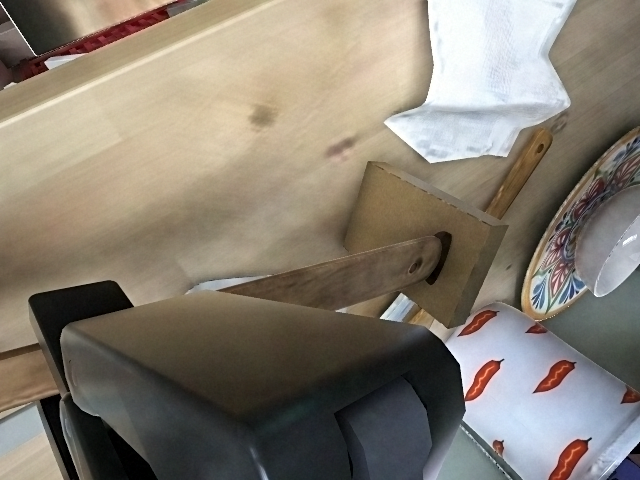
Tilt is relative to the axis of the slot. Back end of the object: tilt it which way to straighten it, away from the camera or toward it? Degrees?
Away from the camera, 5°

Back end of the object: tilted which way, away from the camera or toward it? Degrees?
Toward the camera, 5°

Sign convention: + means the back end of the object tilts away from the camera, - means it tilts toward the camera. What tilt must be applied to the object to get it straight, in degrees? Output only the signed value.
+5

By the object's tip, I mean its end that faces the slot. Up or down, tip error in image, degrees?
Up 4°

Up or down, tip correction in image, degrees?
Down 4°
